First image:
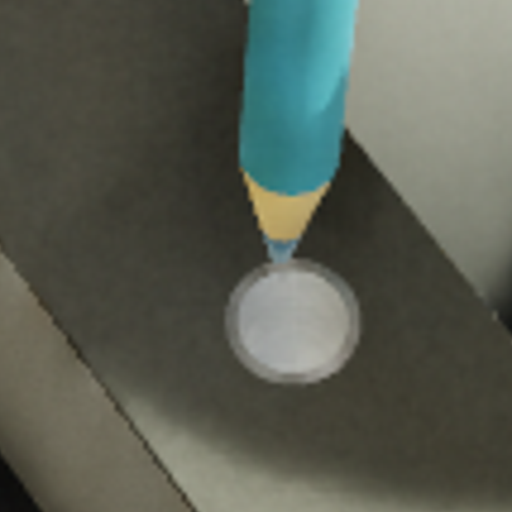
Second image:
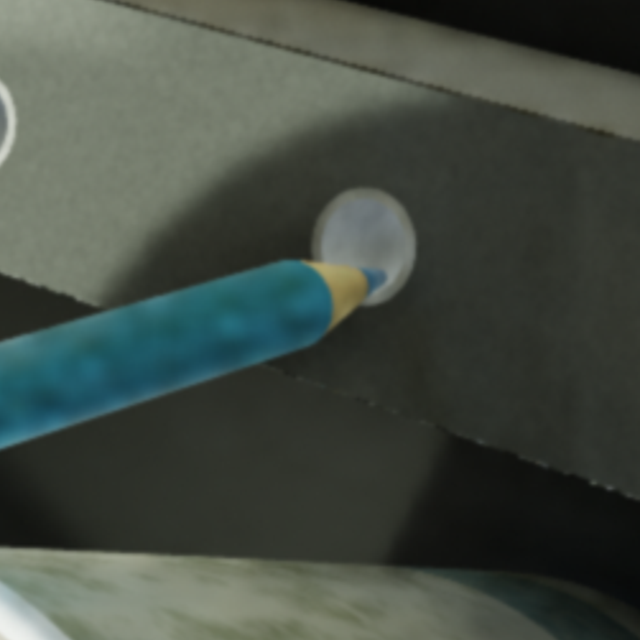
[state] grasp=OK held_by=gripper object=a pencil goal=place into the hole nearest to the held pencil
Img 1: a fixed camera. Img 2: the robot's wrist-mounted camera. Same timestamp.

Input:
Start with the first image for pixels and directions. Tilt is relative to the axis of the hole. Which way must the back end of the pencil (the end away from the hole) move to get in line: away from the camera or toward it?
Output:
Toward it

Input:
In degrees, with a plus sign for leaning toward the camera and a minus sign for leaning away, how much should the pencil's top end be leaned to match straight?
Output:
+8°

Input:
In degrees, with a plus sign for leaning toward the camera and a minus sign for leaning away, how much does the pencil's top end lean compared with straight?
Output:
-8°

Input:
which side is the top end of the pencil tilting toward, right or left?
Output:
right

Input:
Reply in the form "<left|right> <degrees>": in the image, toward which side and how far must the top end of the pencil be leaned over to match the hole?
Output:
left 3

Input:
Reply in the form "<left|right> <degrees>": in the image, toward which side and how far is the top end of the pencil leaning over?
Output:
right 3

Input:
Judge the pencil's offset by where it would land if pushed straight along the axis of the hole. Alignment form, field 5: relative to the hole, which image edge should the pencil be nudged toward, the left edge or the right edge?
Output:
Right edge

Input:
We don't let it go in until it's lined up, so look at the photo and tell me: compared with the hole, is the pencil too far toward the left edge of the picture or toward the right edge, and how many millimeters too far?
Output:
Toward the left edge, 1.0 mm

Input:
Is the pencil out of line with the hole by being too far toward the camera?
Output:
No
